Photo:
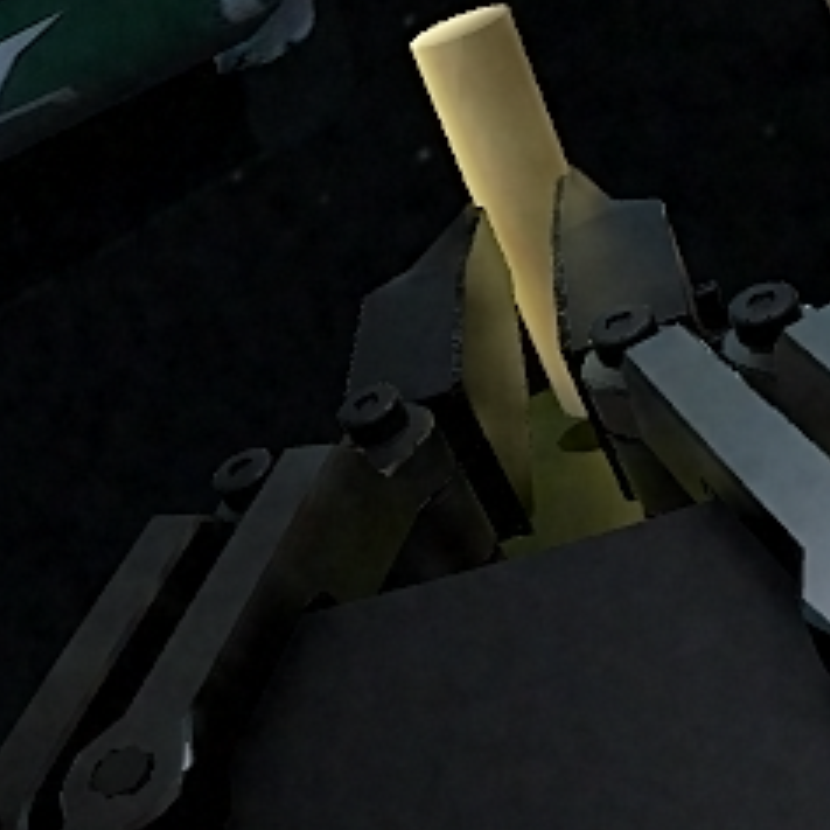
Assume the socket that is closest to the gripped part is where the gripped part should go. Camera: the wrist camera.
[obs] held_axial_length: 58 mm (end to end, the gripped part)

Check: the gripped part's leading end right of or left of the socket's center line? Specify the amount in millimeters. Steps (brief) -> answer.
Leading end at (604, 389), socket at (617, 423)
Gap along the axis ≈ 6.8 mm
Pushed straight in, it lands at (619, 429)
Its miss has a component of 0.3 px right
Scale that way ≈ 6.66 px/mm
Offset = 0.3 / 6.66 = 0.0 mm
Answer: 0.0 mm

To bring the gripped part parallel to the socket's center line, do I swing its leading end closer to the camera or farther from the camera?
Closer

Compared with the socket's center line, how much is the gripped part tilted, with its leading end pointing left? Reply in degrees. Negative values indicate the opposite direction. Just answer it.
-2

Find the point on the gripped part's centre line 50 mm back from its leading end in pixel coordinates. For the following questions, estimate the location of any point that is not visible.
(480, 81)

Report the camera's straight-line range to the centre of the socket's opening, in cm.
19.2 cm

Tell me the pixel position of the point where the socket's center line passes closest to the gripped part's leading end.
(601, 383)

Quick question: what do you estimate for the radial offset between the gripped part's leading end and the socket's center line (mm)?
3.3 mm
